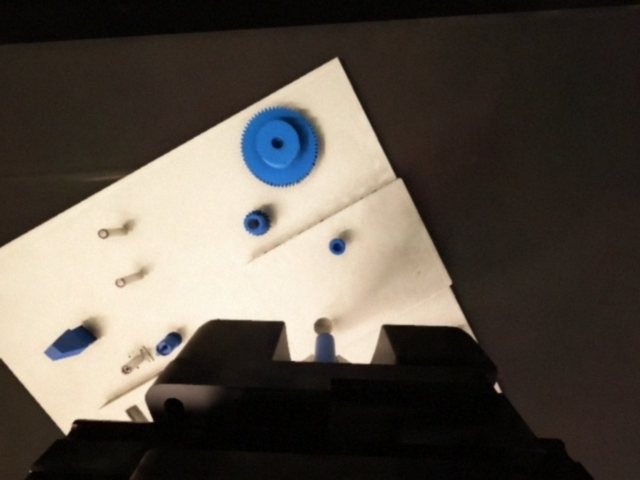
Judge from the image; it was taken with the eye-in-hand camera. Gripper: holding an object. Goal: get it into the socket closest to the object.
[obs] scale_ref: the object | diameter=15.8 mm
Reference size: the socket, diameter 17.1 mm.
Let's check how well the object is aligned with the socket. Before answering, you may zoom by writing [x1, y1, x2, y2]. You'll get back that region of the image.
[270, 280, 370, 380]
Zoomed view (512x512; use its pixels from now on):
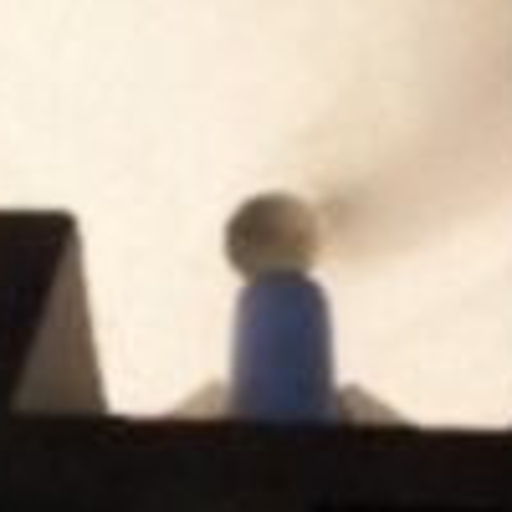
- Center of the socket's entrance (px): (274, 239)
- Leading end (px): (281, 314)
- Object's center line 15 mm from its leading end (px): (281, 374)
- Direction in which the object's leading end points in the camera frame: [0.02, -0.11, 0.99]
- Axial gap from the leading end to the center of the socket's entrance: 14 mm
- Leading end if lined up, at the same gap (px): (281, 285)
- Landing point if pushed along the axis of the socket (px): (275, 266)
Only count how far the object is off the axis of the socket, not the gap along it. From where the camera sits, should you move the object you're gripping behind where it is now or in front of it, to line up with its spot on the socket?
In front
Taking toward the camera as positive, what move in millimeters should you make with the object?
5 mm
